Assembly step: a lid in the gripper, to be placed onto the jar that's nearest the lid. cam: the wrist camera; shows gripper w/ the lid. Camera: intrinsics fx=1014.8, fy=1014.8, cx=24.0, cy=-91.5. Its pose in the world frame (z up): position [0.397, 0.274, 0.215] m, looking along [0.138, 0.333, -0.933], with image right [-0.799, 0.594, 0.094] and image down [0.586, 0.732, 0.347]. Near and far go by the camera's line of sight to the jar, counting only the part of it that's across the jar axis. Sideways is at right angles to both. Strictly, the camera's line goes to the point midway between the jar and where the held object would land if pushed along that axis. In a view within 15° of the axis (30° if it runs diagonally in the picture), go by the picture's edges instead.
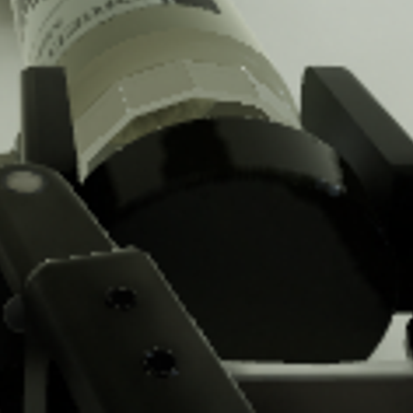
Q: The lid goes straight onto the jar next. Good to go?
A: No. Tilt the lid's back end 5° to the right and 2° nearer to the camera, pivoting on its leading end. Then slide it straight on.
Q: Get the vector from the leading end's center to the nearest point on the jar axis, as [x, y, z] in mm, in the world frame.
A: [0.2, -0.3, 0.0]
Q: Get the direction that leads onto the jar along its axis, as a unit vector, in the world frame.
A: [0.00, 0.00, -1.00]
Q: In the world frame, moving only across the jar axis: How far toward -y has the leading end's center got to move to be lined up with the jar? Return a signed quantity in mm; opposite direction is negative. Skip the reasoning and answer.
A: 0
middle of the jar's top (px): [193, 201]
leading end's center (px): [213, 244]
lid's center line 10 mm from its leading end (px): [228, 299]
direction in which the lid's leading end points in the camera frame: [-0.02, -0.41, 0.91]
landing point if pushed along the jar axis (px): [196, 201]
